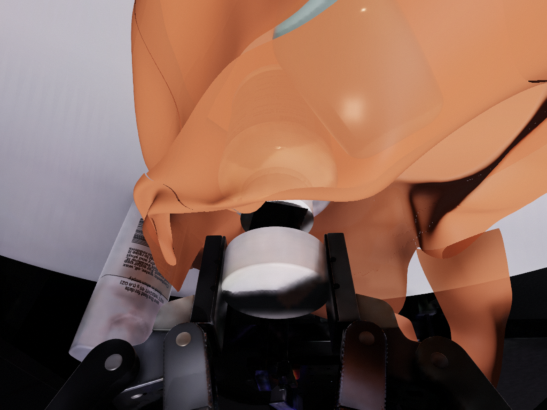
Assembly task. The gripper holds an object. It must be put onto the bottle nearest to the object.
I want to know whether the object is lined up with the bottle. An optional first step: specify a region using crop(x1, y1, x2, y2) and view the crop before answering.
crop(180, 160, 350, 330)
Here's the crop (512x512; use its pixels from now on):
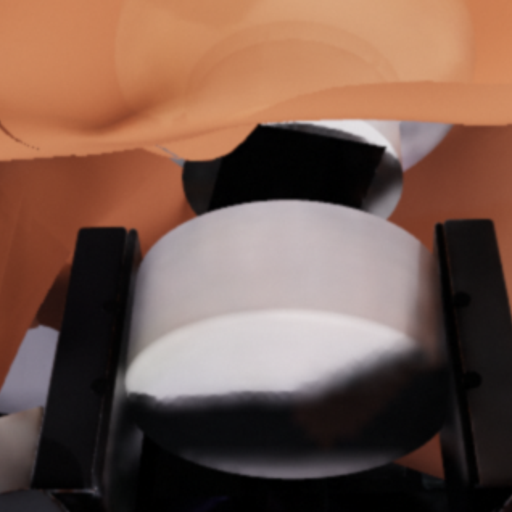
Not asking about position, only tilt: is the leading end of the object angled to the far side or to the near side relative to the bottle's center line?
near side
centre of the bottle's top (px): [292, 183]
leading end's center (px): [289, 297]
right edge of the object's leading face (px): [444, 300]
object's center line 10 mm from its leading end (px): [288, 366]
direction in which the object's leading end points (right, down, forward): [0.02, -0.74, 0.67]
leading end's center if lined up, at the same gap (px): [290, 296]
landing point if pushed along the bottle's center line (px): [292, 185]
